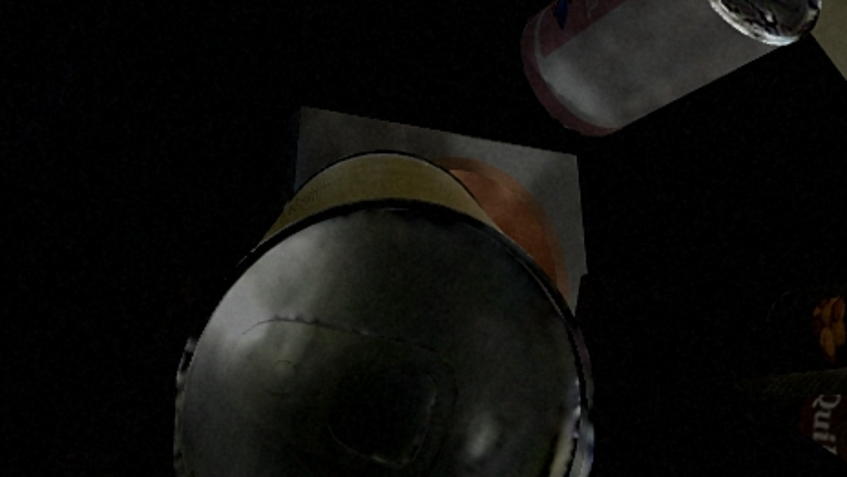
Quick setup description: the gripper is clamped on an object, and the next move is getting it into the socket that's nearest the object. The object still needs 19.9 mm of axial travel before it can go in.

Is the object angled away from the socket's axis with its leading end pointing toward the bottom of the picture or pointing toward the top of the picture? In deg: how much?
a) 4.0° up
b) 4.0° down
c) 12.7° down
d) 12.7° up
d
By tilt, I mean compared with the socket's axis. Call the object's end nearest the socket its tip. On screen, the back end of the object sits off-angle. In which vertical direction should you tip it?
Up
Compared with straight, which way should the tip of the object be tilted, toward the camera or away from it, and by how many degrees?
Toward the camera, 29.6°
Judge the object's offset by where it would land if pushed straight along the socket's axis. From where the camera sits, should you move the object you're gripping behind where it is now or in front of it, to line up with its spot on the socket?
Behind
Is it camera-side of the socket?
Yes.
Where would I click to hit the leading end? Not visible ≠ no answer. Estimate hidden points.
[382, 264]
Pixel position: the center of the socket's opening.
[470, 272]
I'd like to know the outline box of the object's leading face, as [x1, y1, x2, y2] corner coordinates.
[267, 150, 494, 382]
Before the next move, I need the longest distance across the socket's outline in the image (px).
219
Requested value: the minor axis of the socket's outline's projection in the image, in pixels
179
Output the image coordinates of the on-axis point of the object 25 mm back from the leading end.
[383, 291]
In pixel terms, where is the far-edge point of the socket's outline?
[546, 239]
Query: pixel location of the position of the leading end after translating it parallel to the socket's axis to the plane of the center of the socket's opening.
[351, 279]
